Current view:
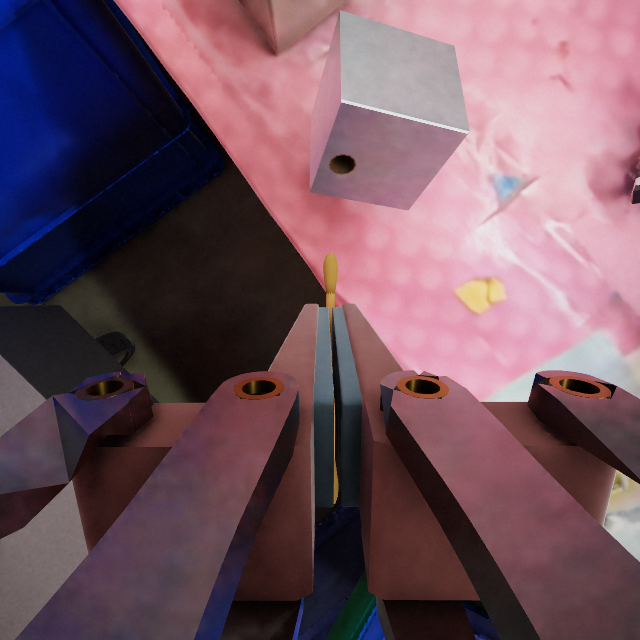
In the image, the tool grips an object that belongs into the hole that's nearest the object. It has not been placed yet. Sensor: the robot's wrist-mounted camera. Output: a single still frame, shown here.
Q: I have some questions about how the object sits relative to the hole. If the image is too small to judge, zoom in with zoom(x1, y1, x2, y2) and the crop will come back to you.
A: zoom(190, 70, 440, 320)
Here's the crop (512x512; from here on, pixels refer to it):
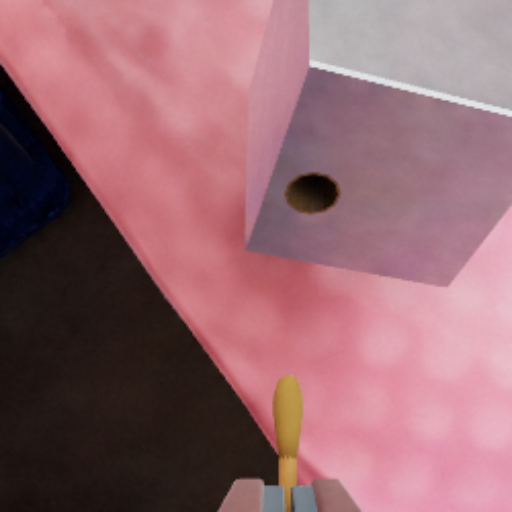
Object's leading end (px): [288, 375]
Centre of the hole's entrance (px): [312, 193]
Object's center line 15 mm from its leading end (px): [287, 469]
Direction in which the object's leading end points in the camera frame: [0.00, -0.99, 0.11]
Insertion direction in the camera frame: [0.01, -0.94, 0.35]
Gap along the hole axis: 33.8 mm
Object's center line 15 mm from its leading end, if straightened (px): [288, 462]
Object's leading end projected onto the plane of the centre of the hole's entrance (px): [287, 206]
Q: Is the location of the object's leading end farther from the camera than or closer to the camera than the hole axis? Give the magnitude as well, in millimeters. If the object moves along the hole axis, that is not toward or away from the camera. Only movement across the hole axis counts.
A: Farther, 2.7 mm
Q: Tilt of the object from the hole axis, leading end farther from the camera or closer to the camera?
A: Closer
